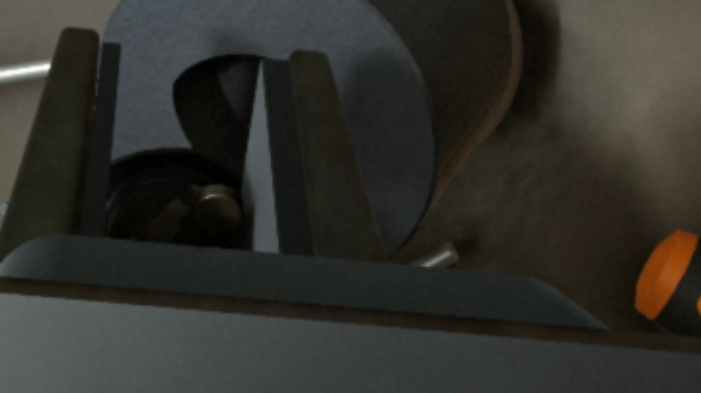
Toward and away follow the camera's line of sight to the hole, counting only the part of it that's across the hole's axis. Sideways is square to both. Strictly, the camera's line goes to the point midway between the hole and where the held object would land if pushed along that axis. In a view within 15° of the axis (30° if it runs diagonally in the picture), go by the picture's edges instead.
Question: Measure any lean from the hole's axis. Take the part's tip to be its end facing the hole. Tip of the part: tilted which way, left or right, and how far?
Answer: 23° to the left
